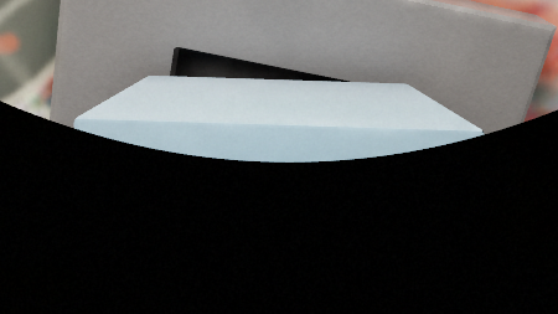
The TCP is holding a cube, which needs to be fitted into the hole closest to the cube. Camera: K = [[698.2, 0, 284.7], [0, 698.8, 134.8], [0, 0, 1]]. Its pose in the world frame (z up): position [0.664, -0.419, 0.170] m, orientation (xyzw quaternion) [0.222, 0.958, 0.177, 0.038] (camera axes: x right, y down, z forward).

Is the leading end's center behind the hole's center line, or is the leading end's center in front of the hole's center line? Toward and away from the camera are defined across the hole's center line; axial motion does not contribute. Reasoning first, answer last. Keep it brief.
Leading end at [274, 207], hole at [277, 190]
Gap along the axis ≈ 8.3 mm
Pushed straight in, it lands at [274, 192]
Its miss has a component of 2.2 px away from the viewer
Scale that way ≈ 3.69 px/mm
Offset = 2.2 / 3.69 = 0.6 mm
Answer: Behind

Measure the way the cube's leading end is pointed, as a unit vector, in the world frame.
[0.09, 0.15, -0.98]

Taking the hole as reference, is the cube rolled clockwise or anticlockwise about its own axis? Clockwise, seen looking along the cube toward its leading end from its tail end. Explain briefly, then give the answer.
Across its leading end, its midline runs from [147, 204] to [400, 211]
Matched to the hole, that would run from [149, 183] to [397, 231]
So it's rolled about 10° anticlockwise
Answer: Anticlockwise

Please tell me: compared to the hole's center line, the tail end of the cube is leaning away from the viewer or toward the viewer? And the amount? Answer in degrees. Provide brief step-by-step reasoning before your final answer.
If it were straight, the cube would be seen about 27° from end-on
It's seen about 17° from end-on
Its tail end leans 27 - 17 = 10° toward the viewer, so its leading end points away from the viewer
Answer: Toward, 10°

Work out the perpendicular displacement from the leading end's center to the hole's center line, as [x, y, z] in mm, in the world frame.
[-0.9, -0.2, 0.0]

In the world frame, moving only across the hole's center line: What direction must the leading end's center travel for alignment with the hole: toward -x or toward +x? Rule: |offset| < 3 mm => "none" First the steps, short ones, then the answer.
Move to the right ≈ 0.7 mm, along [-0.89, 0.46, 0.00]
Move away from the viewer ≈ -0.6 mm, along [0.46, 0.89, 0.00]
x: 0.7 × -0.89 + -0.6 × 0.46 = -0.9 mm
Answer: none

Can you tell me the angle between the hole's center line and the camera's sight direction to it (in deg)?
25°

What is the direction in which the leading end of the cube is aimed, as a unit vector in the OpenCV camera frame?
[-0.01, -0.19, 0.98]

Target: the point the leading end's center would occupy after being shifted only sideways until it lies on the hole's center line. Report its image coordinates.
[277, 205]
